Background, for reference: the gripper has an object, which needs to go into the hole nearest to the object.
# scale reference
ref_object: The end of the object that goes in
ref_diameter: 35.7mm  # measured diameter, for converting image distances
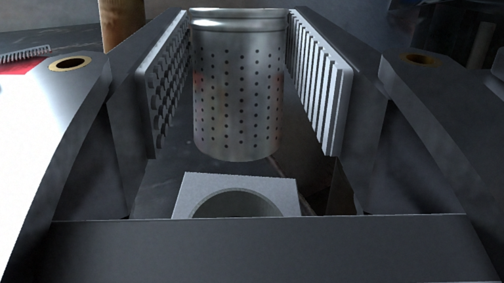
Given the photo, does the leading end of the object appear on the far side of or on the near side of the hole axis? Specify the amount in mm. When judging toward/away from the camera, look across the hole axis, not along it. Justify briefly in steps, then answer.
Leading end at [237, 140], hole at [236, 233]
Gap along the axis ≈ 37.0 mm
Pushed straight in, it lands at [236, 204]
Its miss has a component of 28.7 px to the far side
Scale that way ≈ 2.17 px/mm
Offset = 28.7 / 2.17 = 13.2 mm
Answer: 13.2 mm to the far side
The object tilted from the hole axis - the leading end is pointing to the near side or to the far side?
near side
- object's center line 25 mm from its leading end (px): [238, 81]
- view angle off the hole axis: 34°
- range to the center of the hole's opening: 13.8 cm
